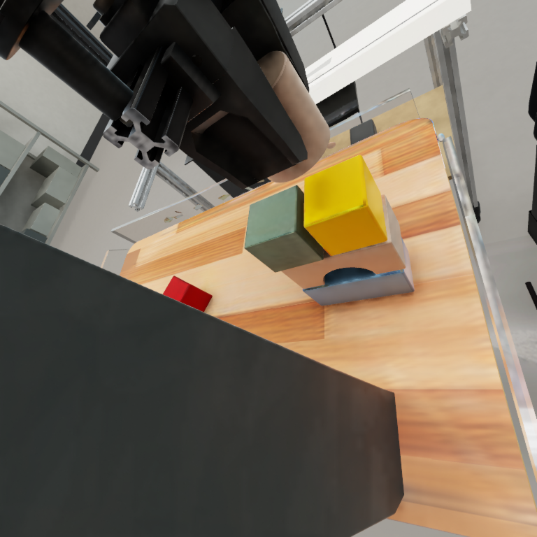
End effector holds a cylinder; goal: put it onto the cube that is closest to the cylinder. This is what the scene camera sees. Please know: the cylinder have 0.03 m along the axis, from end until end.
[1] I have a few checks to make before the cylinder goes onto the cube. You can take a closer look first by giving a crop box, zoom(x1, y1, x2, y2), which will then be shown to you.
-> zoom(230, 100, 410, 280)
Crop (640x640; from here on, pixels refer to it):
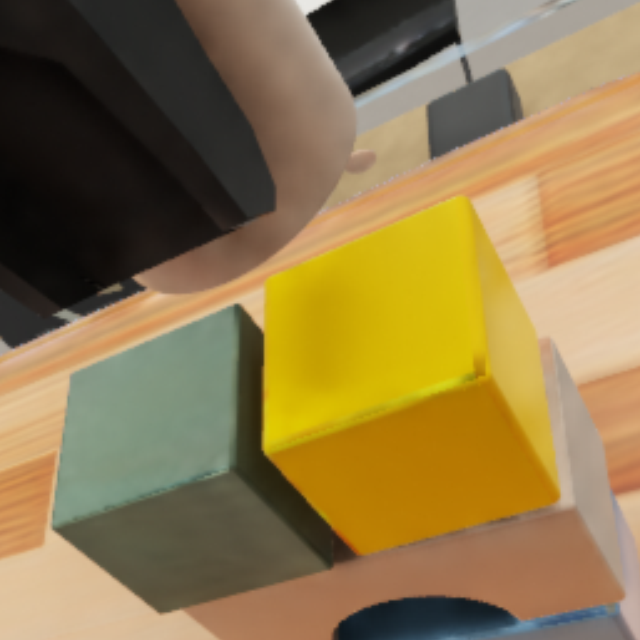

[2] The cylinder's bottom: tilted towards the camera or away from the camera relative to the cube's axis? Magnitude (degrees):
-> 0 degrees

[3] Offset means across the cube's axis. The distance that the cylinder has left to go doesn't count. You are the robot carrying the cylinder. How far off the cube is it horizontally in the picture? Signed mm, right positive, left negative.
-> -2.8 mm

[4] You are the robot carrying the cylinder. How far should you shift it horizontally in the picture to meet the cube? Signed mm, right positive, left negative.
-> +2.8 mm

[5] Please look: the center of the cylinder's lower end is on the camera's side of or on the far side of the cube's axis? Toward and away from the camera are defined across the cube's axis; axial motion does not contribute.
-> far side

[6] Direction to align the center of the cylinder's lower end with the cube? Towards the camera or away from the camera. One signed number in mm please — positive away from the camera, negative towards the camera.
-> -1.6
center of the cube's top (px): (361, 319)
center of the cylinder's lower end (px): (235, 185)
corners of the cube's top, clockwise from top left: (260, 276), (465, 186), (488, 374), (258, 453)
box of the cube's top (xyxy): [258, 186, 488, 453]
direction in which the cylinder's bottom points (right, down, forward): [0.58, 0.42, 0.70]
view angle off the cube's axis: 48 degrees
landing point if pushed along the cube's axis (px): (337, 326)
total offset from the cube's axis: 3.2 mm
